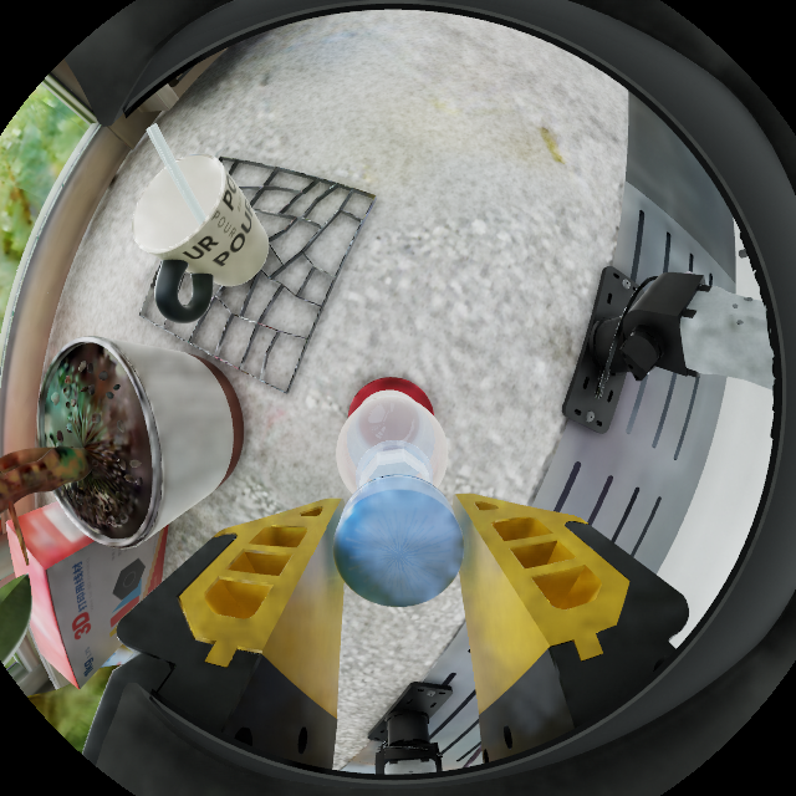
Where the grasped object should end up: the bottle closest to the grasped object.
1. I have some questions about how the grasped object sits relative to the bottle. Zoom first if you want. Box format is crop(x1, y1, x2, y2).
crop(320, 420, 500, 600)
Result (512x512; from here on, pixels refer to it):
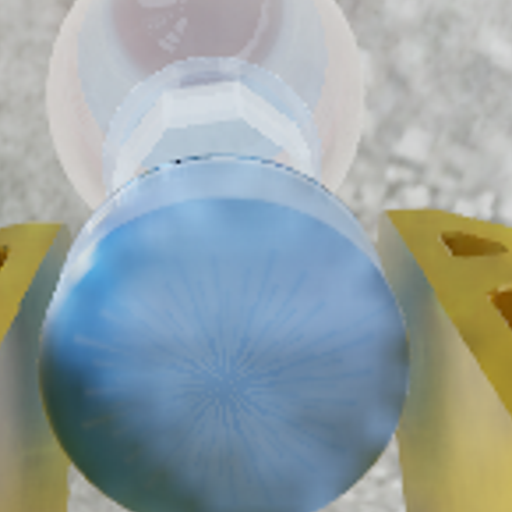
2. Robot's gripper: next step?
Swing the grasped object's back end 6 deg further from the camera, pivoting on its leading end. Move the grasped object 2 mm nearer to the camera. Then guide it straight on.
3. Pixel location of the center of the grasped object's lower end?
(222, 309)
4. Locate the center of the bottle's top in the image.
(216, 208)
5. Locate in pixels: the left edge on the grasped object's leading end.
(62, 318)
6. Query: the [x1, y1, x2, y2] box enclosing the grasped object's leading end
[62, 152, 383, 450]
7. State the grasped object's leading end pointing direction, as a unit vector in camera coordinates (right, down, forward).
[-0.01, 0.06, 1.00]
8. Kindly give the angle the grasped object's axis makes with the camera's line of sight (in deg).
19
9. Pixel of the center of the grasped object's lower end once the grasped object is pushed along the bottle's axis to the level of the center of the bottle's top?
(215, 222)
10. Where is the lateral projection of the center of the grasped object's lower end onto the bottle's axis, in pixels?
(224, 293)
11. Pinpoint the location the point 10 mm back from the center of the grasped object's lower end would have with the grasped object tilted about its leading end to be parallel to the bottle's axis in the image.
(226, 356)
